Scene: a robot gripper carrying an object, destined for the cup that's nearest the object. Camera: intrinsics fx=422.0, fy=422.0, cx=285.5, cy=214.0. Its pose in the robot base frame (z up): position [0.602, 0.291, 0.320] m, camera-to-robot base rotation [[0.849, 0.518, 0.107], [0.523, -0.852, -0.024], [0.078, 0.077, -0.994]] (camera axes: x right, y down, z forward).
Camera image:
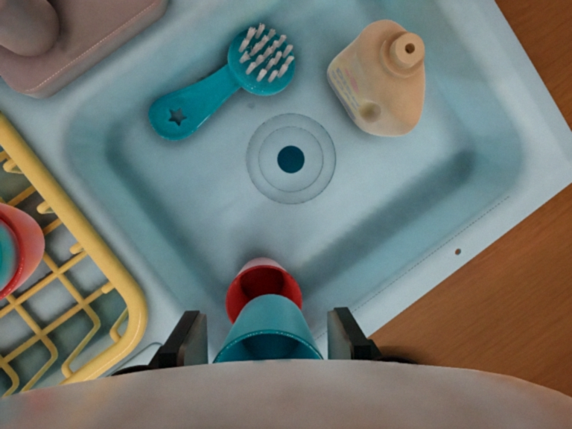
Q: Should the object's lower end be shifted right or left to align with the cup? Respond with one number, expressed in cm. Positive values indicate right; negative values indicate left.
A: -0.20
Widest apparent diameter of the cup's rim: 72 px
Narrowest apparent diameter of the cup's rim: 69 px
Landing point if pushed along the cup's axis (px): [267, 303]
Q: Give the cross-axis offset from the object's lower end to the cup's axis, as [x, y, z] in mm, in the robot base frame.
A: [-1.8, -0.9, 0.0]
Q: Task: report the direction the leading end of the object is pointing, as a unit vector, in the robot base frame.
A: [0.02, 0.07, -1.00]
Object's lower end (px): [270, 327]
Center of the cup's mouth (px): [264, 302]
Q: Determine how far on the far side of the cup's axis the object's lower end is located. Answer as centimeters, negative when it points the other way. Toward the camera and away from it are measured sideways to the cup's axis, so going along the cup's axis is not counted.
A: 0.04
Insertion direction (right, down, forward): [-0.08, -0.08, 0.99]
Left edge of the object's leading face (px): [236, 330]
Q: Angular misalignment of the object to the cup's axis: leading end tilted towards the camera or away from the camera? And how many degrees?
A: 3° towards
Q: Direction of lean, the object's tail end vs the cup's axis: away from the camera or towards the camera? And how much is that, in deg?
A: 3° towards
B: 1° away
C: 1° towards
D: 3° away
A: D
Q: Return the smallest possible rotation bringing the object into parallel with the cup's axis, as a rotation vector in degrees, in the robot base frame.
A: [-4, 1, 0]
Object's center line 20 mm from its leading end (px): [270, 346]
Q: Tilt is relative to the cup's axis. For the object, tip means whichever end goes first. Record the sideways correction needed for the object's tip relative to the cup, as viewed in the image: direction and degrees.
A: Left, 3°
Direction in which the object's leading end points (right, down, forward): [-0.02, -0.13, 0.99]
